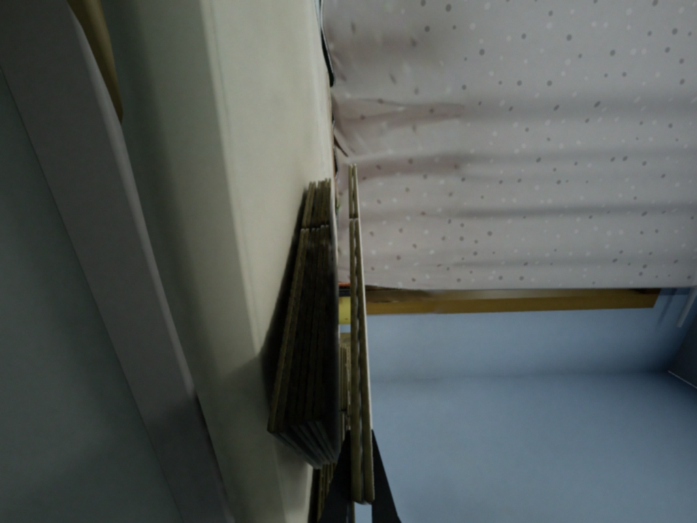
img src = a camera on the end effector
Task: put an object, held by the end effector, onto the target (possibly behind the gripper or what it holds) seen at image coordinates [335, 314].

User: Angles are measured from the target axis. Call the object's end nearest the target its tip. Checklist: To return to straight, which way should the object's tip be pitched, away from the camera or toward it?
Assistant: The tip should be pitched 5° toward the camera.

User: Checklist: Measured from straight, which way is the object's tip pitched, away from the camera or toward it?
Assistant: The tip is pitched 5° away from the camera.

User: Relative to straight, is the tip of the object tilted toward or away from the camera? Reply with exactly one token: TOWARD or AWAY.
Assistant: AWAY

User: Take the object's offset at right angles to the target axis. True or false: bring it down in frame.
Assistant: False

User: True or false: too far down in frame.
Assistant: True

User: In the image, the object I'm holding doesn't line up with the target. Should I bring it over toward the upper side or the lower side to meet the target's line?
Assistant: upper
